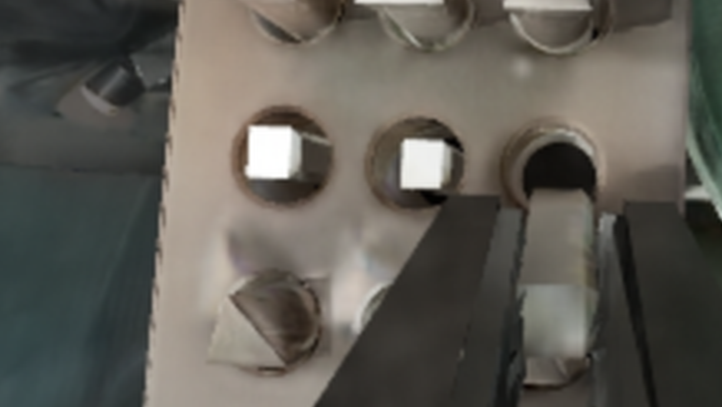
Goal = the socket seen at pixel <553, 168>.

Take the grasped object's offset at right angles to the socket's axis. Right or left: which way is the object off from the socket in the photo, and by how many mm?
Right, 1 mm
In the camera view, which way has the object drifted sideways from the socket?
To the right
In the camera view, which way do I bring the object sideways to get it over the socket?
To the left
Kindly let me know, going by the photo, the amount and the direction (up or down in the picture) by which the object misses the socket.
Down, 6 mm
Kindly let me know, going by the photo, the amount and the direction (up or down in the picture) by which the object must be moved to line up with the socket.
Up, 6 mm
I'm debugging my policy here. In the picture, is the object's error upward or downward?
Downward
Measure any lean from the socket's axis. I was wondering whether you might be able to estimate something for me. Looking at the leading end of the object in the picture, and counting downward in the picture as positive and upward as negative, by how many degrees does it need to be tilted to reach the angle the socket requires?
+20°
